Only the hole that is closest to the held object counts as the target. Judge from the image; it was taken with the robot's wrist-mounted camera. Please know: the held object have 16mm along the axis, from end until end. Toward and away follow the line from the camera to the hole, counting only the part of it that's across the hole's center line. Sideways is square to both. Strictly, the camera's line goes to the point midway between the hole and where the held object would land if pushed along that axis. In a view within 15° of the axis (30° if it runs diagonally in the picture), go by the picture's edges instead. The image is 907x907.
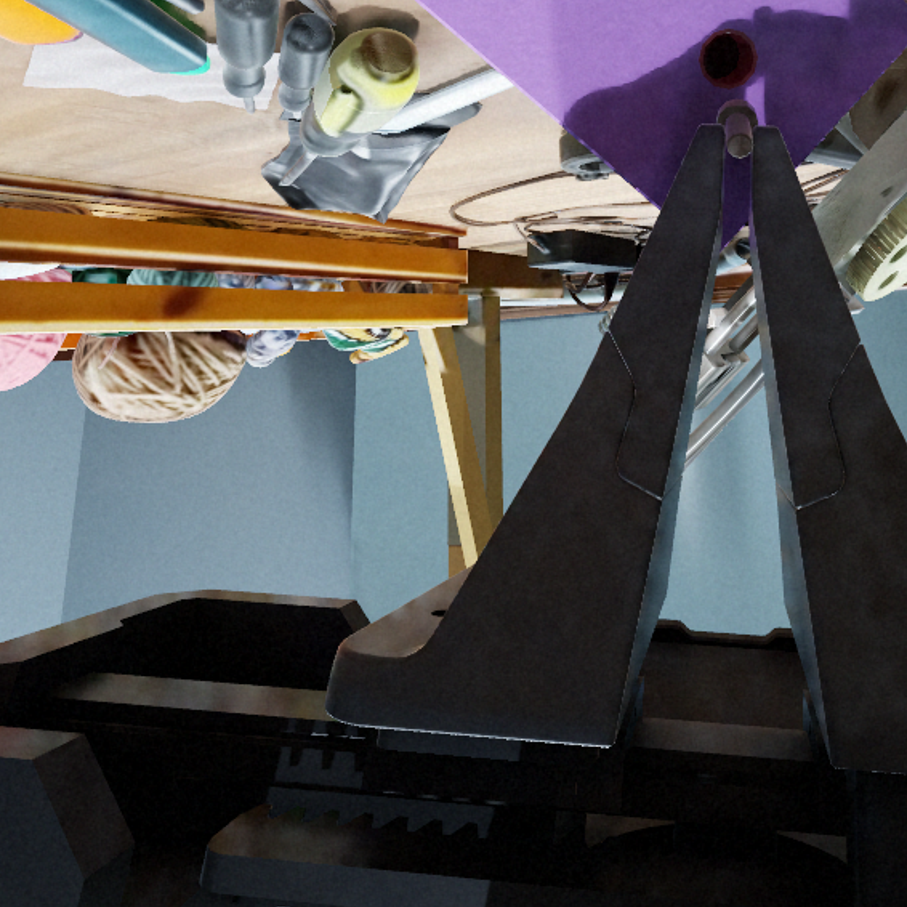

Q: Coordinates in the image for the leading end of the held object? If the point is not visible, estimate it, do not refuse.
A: (736, 117)

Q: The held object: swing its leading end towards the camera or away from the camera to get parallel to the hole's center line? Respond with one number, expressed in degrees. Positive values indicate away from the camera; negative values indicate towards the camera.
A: -9

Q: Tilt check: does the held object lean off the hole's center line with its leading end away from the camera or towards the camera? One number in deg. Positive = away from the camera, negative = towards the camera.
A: 9

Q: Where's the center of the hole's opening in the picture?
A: (728, 59)

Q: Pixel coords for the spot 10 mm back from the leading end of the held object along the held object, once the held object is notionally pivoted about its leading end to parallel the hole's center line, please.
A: (753, 127)

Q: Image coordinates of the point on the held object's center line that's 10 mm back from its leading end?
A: (738, 134)

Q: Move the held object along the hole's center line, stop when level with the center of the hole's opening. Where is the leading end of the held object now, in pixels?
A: (721, 108)

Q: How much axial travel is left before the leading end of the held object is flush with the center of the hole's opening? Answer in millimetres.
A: Can't tell exactly from nearly end-on: about 6 to 21 mm. A side view would settle it.

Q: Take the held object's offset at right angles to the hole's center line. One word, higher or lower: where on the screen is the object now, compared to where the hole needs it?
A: lower

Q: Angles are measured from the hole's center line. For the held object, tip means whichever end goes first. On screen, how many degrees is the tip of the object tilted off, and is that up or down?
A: 11°, up

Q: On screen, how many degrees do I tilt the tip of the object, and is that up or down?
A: 11°, down
